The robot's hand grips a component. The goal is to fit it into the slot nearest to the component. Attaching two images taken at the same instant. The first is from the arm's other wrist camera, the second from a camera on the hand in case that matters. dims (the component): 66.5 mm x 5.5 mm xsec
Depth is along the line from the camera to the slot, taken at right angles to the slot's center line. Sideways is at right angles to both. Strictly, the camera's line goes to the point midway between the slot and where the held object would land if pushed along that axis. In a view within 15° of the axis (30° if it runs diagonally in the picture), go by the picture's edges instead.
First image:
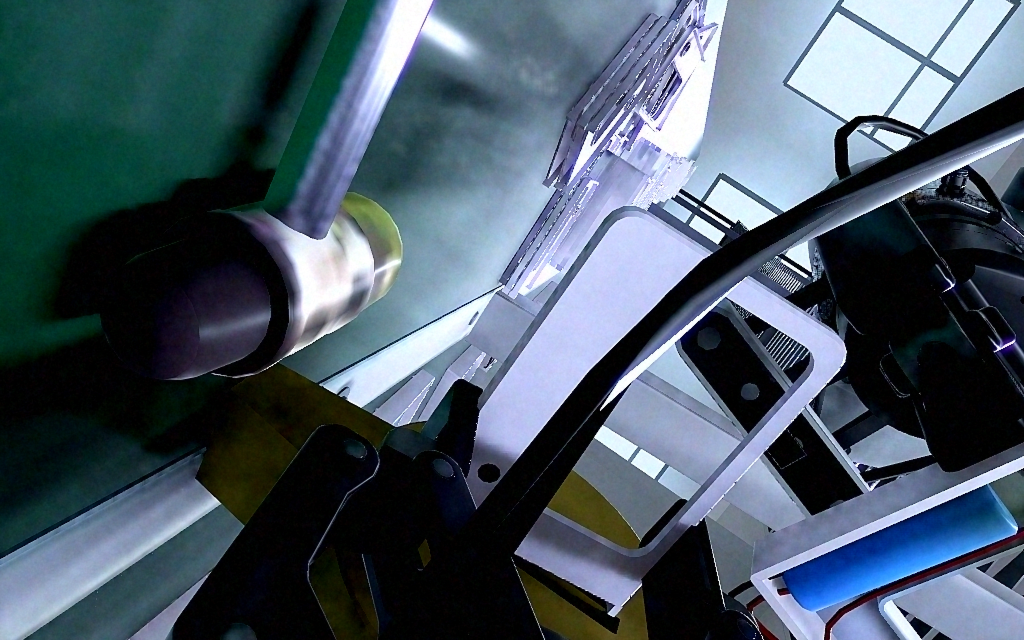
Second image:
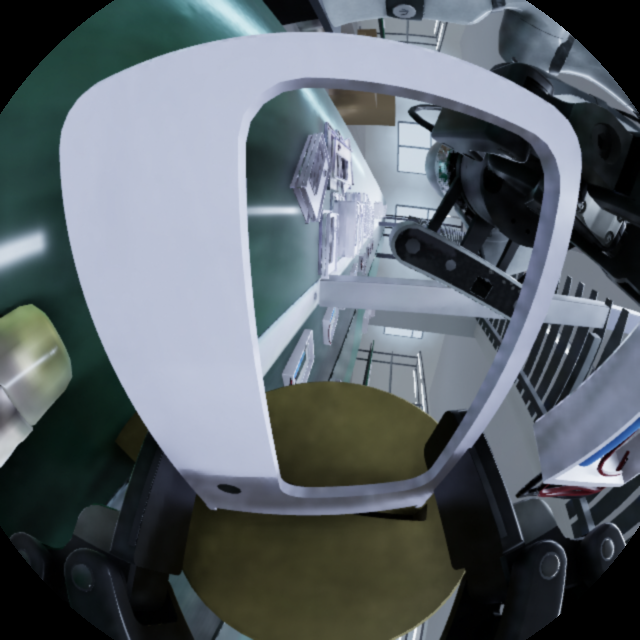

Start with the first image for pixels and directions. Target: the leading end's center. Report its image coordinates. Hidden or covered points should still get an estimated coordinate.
[512, 559]
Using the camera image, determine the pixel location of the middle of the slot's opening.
[517, 556]
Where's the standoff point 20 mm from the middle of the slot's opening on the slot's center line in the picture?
[552, 509]
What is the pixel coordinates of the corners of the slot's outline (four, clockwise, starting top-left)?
[423, 481], [620, 619], [616, 635], [413, 493]
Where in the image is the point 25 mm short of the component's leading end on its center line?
[563, 496]
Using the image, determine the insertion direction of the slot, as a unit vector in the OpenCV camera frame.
[-0.47, 0.76, 0.45]
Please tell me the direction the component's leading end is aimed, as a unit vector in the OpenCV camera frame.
[-0.53, 0.77, 0.37]
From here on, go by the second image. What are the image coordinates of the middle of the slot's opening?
[323, 499]
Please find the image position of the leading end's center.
[316, 510]
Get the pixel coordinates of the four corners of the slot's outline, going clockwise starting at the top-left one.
[233, 465], [427, 503], [426, 521], [226, 480]
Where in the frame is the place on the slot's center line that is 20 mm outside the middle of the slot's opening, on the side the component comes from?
[322, 479]
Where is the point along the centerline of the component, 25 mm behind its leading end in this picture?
[318, 478]
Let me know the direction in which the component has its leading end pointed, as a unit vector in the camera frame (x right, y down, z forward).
[-0.03, 0.86, 0.51]
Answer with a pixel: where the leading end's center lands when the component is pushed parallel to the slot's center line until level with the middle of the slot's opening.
[316, 512]
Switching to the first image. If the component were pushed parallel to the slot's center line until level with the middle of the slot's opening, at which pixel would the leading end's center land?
[508, 564]
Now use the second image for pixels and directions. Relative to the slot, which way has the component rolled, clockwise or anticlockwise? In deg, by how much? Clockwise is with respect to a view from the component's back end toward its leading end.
Anticlockwise, 16°
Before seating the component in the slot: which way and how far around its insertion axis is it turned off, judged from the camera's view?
counterclockwise 16°
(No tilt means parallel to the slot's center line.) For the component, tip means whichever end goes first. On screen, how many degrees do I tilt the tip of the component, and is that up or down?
4°, up
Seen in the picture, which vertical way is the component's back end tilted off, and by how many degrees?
Up, 4°
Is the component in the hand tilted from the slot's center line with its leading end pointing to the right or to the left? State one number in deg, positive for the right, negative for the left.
-3
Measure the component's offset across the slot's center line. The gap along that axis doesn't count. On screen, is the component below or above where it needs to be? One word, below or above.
below
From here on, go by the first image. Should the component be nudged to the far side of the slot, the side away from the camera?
Yes
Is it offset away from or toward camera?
Toward
